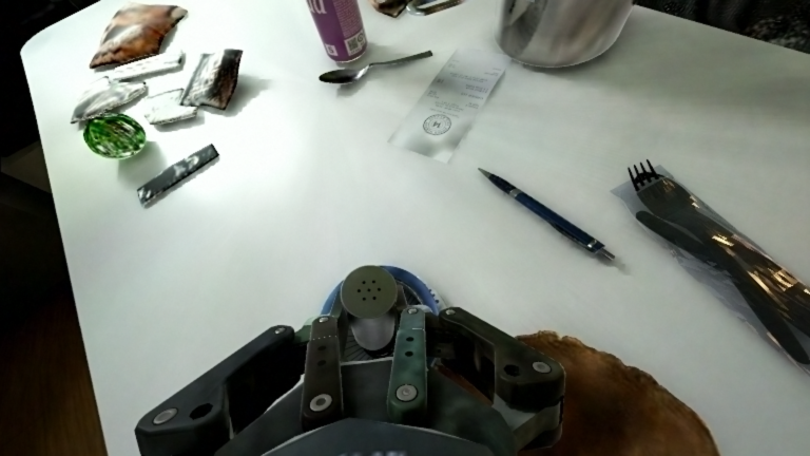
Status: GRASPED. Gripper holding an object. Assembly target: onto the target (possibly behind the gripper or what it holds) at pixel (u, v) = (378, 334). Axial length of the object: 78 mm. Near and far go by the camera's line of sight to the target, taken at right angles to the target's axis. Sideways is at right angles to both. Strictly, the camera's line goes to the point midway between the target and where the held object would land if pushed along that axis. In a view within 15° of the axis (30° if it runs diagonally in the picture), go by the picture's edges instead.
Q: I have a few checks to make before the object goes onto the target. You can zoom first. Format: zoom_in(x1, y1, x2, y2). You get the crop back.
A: zoom_in(270, 230, 410, 370)
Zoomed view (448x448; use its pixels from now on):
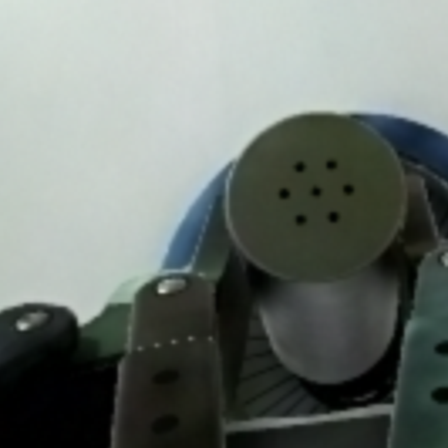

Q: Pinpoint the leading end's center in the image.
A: (331,314)

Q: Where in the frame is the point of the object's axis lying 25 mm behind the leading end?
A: (327,283)

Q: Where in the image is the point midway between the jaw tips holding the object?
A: (324,228)

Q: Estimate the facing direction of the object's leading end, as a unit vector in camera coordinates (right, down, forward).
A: [-0.06, 0.57, 0.82]

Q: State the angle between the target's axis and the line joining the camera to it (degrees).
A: 15

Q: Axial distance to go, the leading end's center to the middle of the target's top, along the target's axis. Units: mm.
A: Hard to tell when looking along the axis: probably 0 to 11 mm. A look from the side would settle it.

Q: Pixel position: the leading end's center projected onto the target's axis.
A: (341,332)

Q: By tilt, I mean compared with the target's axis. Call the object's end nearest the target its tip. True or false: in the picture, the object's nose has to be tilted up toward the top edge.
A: True

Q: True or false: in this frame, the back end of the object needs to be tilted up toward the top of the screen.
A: False

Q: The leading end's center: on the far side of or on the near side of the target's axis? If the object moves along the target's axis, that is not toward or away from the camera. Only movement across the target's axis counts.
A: Far side

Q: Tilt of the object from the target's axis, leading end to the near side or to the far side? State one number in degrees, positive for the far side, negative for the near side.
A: 8

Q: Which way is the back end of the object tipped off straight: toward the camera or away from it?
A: The back end is tipped toward the camera.
